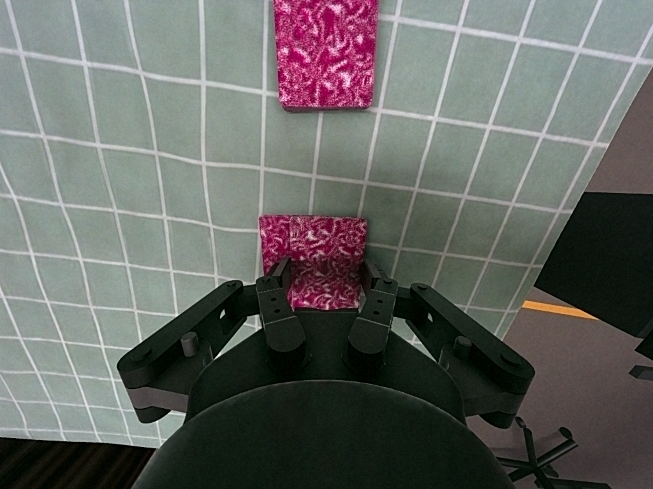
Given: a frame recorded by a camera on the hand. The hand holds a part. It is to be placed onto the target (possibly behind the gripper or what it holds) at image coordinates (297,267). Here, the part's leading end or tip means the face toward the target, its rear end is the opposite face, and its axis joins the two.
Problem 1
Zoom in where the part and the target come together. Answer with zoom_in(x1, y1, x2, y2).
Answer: zoom_in(200, 80, 450, 330)
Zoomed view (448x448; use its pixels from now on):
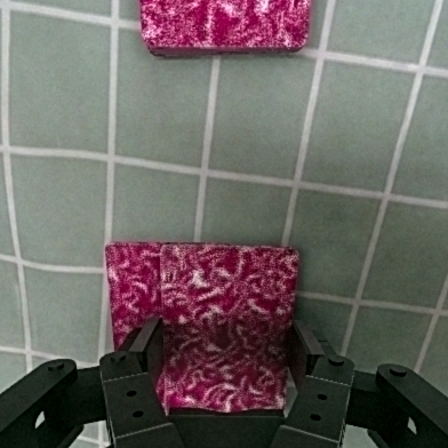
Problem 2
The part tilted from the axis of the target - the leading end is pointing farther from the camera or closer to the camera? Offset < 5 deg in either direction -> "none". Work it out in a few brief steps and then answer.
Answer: Leading end at [226, 339]
10 mm back along its center line: [226, 349]
If it were straight, that would be at [226, 349]
The difference has a component of 0.3 px closer to the camera
At about 2.07 px/mm, that's 0.3 / 2.07 = 0.1 mm
Its rear end leans asin(0.1 / 10) = 1° that way, so its leading end points farther from the camera
Answer: none
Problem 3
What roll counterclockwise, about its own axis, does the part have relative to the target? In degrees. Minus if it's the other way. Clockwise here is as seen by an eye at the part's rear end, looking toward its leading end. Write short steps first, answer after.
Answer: Across its leading end, its midline runs from [163, 339] to [289, 340]
Matched to the target, that would run from [163, 338] to [289, 341]
So it's rolled about 0°
Answer: 0
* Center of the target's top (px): [173, 336]
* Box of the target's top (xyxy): [104, 242, 236, 415]
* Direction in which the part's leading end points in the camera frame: [0.00, -0.29, 0.96]
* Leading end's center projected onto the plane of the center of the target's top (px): [226, 336]
